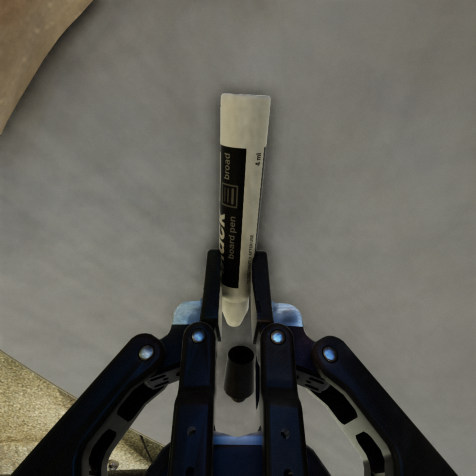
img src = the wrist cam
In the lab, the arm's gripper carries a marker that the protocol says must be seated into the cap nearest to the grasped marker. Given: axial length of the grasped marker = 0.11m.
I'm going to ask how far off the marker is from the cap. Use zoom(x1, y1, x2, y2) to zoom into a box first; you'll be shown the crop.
zoom(150, 240, 310, 400)
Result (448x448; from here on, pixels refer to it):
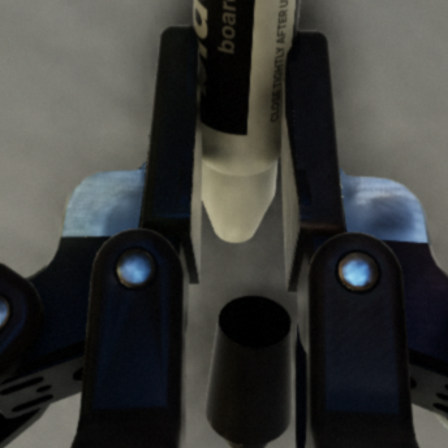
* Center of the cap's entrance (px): (254, 322)
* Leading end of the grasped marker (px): (234, 227)
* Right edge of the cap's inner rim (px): (290, 324)
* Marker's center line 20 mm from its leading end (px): (239, 144)
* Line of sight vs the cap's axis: 48°
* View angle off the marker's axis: 47°
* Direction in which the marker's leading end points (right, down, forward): [-0.05, 0.89, 0.46]
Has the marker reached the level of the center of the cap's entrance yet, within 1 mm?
No
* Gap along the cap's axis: 21.2 mm
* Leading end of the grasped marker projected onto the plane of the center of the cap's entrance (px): (230, 315)
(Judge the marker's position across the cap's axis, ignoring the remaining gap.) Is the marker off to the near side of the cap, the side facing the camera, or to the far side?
far
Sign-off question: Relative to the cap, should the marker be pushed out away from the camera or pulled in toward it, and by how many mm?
In toward the camera, 1.3 mm
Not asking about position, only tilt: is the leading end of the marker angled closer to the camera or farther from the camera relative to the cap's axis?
Farther
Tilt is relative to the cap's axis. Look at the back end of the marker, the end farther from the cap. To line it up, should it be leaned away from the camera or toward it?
Away
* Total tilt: 7°
